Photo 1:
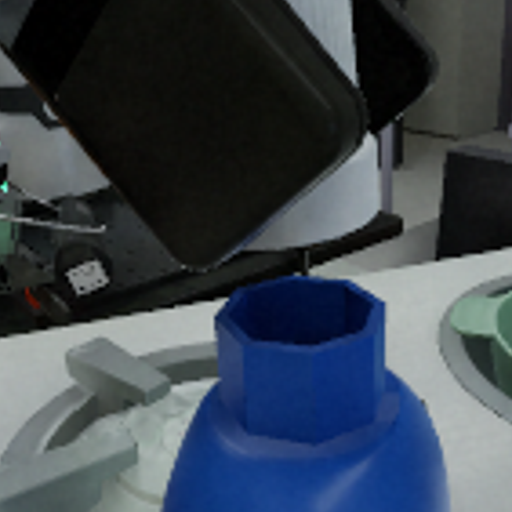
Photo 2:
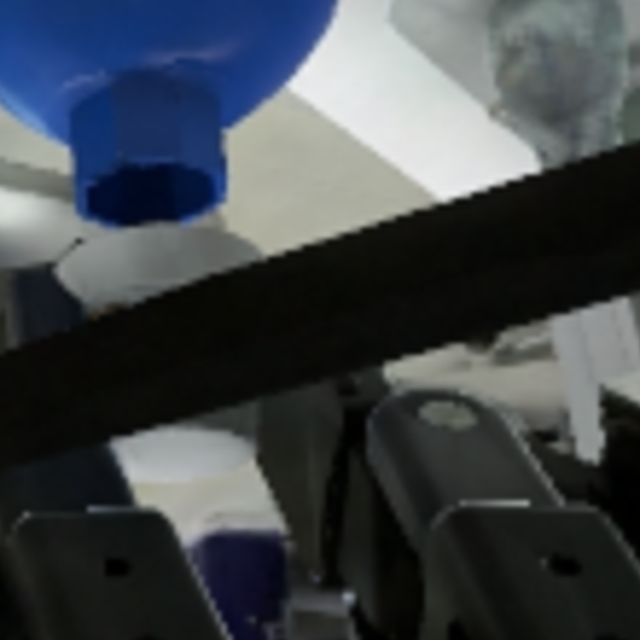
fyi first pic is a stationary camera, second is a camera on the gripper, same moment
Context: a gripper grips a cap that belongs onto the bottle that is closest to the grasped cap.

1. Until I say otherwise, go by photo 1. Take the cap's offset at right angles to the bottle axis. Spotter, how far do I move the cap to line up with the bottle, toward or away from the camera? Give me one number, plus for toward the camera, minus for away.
+1.2 mm

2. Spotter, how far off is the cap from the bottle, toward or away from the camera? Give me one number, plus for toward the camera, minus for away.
-1.2 mm

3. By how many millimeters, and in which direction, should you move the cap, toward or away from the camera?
1.2 mm toward the camera

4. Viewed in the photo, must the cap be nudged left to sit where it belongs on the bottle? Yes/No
No

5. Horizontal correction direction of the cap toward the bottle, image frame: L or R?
R
